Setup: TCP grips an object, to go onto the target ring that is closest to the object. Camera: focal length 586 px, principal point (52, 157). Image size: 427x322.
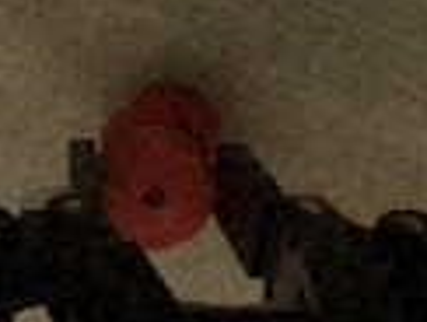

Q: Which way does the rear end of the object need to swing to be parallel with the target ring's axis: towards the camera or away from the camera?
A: away
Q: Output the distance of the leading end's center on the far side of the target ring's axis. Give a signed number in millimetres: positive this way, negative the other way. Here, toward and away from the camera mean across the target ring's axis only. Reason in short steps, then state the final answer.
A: Leading end at (147, 183), target ring at (152, 154)
Gap along the axis ≈ 17.9 mm
Pushed straight on, it lands at (162, 153)
Its miss has a component of 5.3 px towards the camera
Scale that way ≈ 2.53 px/mm
Offset = 5.3 / 2.53 = 2.1 mm
So: -2.1
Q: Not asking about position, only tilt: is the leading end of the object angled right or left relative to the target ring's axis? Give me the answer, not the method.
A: left
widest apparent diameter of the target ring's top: 114 px
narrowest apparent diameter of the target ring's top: 91 px
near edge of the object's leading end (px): (167, 127)
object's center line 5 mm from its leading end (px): (150, 189)
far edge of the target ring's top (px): (133, 193)
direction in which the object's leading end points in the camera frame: [-0.03, -0.34, 0.94]
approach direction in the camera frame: [0.39, -0.52, 0.76]
